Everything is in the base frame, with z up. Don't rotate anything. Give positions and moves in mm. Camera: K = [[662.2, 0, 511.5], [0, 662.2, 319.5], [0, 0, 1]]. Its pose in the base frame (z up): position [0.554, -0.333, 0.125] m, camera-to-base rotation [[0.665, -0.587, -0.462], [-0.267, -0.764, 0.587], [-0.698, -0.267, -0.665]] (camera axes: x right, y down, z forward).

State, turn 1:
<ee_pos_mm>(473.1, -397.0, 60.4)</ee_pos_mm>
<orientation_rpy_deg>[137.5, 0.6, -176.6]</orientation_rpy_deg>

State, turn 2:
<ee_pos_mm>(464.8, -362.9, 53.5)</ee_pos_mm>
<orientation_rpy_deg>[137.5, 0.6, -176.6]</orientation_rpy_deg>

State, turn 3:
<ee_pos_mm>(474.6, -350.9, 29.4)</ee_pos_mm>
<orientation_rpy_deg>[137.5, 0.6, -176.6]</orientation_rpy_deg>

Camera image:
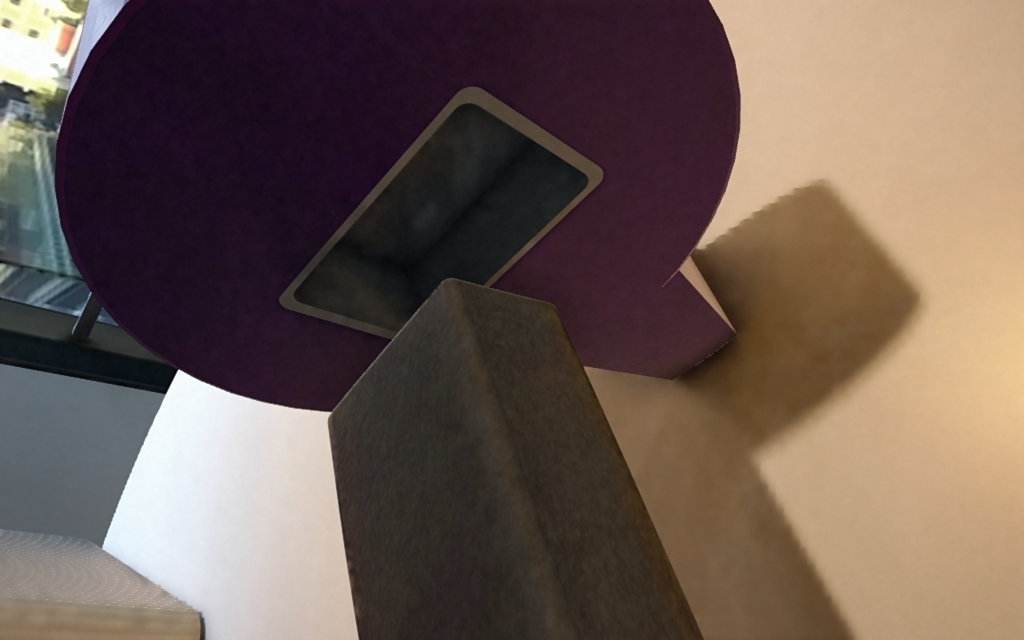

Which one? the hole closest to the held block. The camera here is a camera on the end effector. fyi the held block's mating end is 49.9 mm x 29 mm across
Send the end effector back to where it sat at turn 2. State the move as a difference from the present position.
(-9.8, -12.0, 24.1)
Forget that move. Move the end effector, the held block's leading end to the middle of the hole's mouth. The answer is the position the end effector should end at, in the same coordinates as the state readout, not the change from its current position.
(493.5, -337.3, 39.7)
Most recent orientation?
[137.5, 0.6, -176.6]
